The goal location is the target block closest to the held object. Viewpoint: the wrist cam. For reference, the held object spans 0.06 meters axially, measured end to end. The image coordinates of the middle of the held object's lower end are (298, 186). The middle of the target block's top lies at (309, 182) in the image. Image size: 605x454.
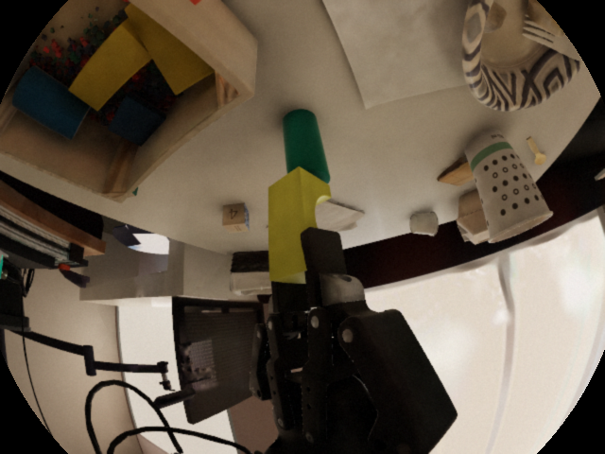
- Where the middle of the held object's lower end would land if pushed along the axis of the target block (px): (298, 181)

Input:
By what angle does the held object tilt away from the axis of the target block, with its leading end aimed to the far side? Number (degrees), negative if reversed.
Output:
4

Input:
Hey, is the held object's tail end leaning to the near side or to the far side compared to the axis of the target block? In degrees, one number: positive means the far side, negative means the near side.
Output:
-4
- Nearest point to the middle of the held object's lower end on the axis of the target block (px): (310, 186)
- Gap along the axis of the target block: 3.4 mm

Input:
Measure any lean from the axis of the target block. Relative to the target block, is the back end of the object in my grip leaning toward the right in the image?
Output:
No
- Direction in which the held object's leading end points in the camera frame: [-0.08, -0.91, 0.42]

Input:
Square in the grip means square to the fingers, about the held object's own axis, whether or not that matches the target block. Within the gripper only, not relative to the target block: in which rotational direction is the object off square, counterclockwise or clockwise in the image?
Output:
Clockwise

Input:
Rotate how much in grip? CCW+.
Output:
+12°

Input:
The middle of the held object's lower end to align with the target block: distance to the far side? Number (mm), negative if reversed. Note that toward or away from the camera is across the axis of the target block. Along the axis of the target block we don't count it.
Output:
2.6
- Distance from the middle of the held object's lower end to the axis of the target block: 7.7 mm
